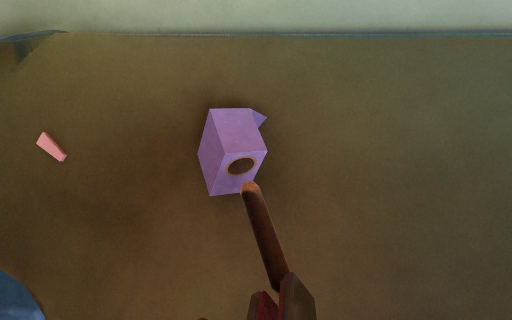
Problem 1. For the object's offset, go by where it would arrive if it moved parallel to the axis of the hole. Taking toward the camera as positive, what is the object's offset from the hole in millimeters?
6 mm
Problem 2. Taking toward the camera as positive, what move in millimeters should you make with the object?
-6 mm
